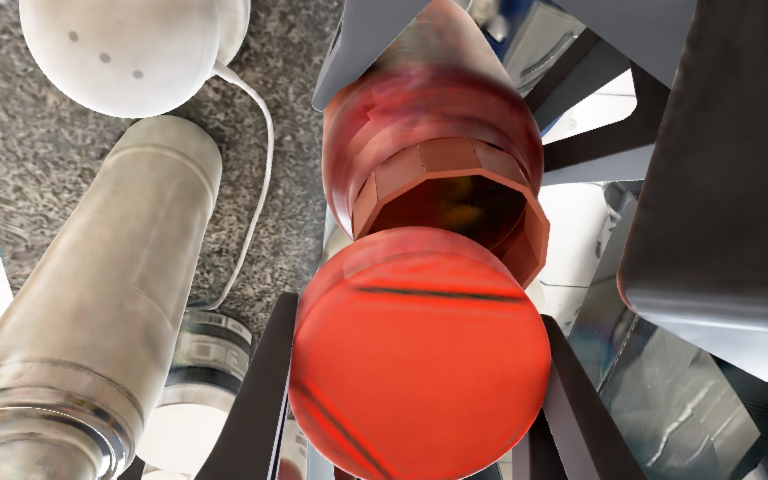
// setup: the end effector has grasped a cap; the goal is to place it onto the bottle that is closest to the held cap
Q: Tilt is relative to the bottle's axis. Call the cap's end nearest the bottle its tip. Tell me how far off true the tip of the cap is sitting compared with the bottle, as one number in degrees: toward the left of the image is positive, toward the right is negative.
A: 4°

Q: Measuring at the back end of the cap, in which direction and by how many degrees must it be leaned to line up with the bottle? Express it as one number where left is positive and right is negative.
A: +4°

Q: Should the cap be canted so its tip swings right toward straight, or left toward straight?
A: Right

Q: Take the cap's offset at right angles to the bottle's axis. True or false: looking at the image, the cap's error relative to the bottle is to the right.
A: False

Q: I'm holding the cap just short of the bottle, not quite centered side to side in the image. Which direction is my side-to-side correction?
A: Rightward.

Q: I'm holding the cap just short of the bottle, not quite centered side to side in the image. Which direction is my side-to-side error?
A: Leftward.

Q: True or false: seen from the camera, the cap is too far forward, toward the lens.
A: False

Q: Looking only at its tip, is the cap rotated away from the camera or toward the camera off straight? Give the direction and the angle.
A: Away from the camera, 17°

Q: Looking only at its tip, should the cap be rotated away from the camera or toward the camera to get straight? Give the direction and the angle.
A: Toward the camera, 17°

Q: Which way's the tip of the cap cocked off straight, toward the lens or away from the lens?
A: Away
